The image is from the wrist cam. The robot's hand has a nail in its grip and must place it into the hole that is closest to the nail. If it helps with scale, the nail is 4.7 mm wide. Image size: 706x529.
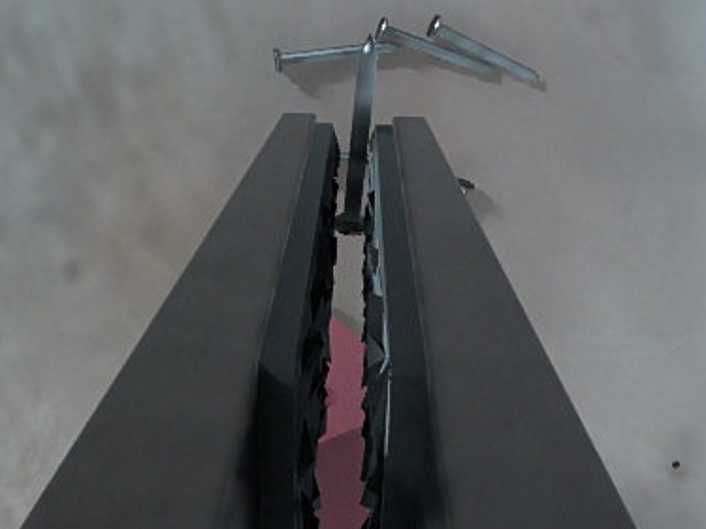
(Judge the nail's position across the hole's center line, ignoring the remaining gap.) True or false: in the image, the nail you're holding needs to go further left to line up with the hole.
True
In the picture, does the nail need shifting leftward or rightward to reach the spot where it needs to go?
It needs shifting leftward.
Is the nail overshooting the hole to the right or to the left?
right
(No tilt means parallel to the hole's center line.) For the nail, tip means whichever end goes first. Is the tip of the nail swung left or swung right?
It's swung left.
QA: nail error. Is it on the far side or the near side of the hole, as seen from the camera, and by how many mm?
Near side, 10 mm
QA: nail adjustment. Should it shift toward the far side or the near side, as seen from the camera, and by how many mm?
Far side, 10 mm
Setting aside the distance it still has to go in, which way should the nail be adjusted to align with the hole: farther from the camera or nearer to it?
Farther
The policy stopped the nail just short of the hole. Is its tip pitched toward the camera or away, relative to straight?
Its tip is pitched away from the camera.
